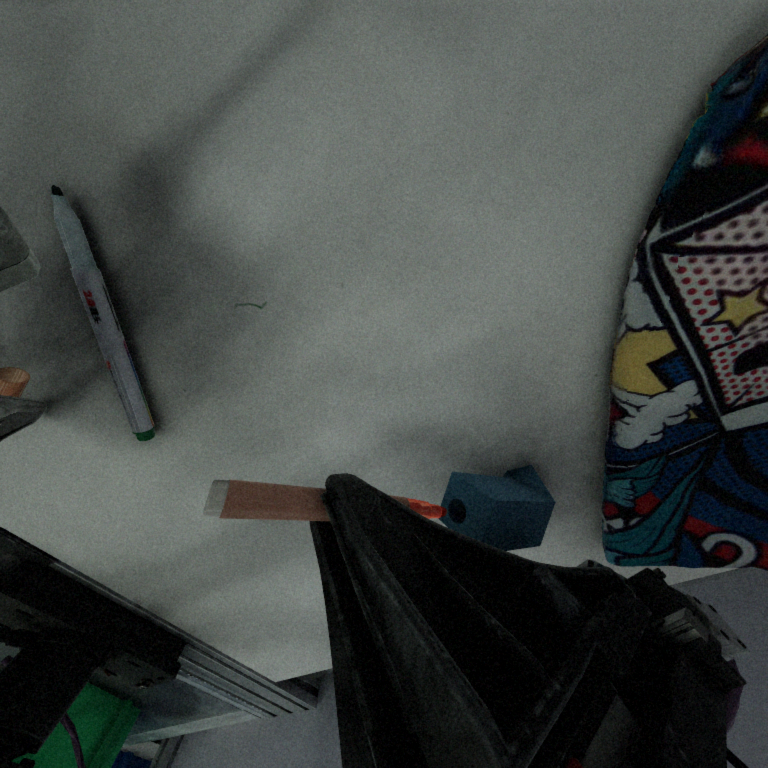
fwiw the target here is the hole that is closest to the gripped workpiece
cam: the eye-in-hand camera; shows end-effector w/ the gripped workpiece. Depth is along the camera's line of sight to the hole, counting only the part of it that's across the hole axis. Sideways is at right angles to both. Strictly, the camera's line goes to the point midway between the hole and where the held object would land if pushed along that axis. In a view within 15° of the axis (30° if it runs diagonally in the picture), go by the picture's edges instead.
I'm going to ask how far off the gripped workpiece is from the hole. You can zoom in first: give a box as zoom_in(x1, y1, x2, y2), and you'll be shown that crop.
zoom_in(390, 460, 490, 560)
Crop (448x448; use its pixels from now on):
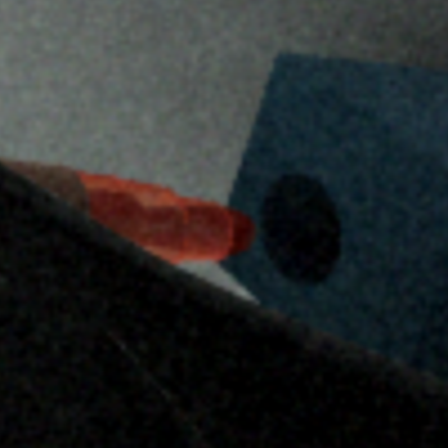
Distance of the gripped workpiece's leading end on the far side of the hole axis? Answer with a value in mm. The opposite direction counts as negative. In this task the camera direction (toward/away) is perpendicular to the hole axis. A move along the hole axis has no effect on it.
-0.1
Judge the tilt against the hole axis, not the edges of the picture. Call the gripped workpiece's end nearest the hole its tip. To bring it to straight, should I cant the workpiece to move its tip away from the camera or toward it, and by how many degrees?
Tip away from the camera, 4°
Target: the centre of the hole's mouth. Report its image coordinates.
(299, 228)
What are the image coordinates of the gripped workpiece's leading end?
(253, 231)
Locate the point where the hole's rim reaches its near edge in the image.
(341, 228)
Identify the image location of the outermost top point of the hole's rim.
(293, 172)
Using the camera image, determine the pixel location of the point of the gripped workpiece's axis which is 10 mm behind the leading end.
(185, 227)
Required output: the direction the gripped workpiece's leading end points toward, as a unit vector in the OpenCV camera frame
[0.85, 0.26, 0.46]
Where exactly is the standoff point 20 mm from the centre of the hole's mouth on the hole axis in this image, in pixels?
(175, 229)
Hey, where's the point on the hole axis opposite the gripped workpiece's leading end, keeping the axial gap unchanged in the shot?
(252, 228)
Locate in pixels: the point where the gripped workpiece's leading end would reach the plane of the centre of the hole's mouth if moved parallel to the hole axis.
(300, 231)
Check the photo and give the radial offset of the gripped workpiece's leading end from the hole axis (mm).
0.3
